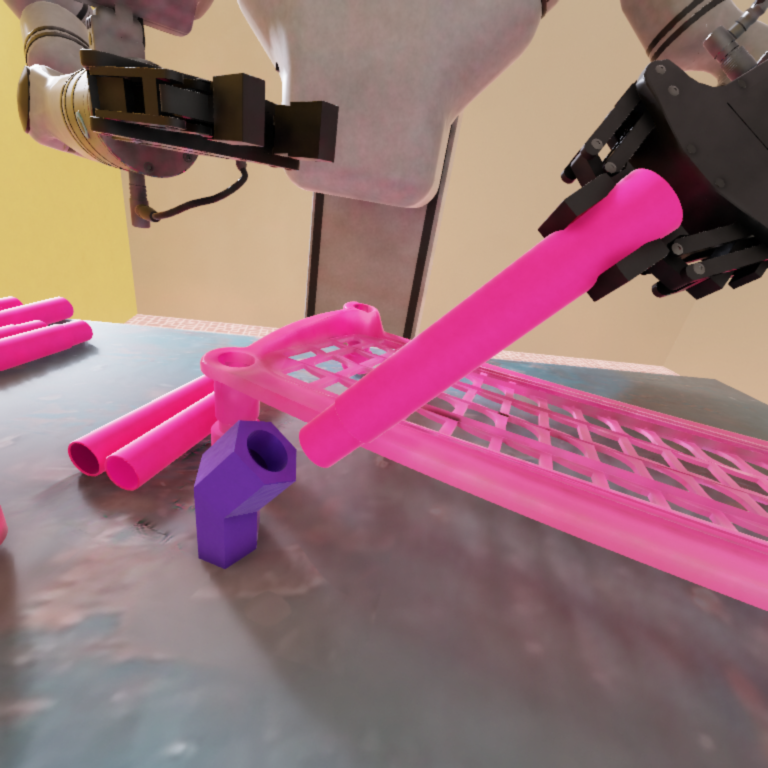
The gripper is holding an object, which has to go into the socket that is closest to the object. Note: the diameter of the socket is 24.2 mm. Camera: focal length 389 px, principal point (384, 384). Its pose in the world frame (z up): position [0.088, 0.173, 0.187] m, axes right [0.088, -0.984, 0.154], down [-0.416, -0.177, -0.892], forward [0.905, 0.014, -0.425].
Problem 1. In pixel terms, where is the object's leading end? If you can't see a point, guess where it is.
(315, 447)
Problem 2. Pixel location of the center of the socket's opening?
(268, 450)
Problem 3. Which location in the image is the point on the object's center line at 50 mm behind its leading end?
(397, 387)
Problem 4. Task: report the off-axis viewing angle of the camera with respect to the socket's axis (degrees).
51°
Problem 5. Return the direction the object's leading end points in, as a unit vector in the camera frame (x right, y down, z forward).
[-0.77, 0.57, 0.28]
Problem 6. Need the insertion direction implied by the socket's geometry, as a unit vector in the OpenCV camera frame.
[-0.72, 0.60, 0.34]
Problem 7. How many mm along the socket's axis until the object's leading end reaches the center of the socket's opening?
23.5 mm
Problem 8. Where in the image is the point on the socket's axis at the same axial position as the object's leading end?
(298, 423)
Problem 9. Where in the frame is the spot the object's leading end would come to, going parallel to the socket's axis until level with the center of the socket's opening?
(284, 473)
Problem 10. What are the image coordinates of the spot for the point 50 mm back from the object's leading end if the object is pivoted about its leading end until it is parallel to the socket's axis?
(392, 384)
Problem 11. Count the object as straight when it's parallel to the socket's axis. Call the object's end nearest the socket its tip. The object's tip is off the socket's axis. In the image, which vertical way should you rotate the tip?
Down
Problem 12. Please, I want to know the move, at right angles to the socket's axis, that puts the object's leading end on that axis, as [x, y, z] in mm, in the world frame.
[5.2, 10.3, 7.9]
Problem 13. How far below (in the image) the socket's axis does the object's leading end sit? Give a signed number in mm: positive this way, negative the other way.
13.8
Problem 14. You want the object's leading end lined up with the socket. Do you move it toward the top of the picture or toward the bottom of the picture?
Up
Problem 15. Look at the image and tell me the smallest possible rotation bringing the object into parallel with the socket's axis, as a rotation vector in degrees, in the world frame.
[-4, -3, -2]
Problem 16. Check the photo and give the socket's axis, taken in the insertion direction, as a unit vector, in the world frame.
[0.00, 0.61, -0.79]
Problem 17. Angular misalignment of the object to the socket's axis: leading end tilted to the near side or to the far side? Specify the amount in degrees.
Near side, 4°
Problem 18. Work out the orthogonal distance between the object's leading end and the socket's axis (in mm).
14.0 mm
